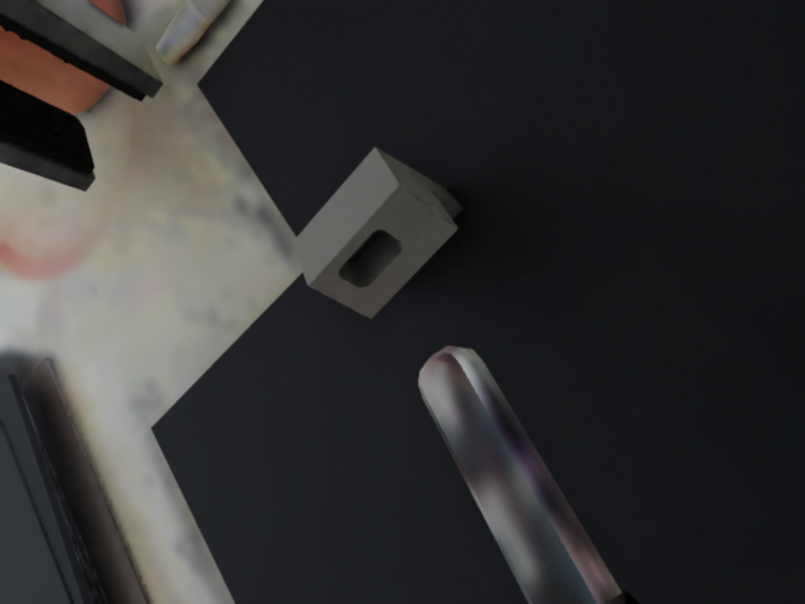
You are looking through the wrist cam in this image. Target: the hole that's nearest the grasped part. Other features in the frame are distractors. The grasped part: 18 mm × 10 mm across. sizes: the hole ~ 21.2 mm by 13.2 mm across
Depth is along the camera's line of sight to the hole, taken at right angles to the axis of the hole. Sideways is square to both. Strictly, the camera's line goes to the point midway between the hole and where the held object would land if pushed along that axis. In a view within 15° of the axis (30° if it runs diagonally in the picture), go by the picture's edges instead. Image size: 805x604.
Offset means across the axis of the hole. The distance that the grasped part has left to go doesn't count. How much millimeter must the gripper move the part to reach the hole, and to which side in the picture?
5.1 mm to the left

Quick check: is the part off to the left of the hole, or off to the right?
It's off to the right.

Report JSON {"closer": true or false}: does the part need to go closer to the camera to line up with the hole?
{"closer": true}

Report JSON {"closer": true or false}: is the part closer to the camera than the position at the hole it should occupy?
{"closer": false}

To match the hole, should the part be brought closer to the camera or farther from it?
Closer

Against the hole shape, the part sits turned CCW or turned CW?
CCW

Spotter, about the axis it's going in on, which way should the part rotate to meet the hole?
Clockwise

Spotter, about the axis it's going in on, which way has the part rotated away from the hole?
Counterclockwise

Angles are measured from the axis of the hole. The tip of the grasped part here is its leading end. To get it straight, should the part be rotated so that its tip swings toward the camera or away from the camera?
Away from the camera

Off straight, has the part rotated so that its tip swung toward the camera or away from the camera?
Toward the camera
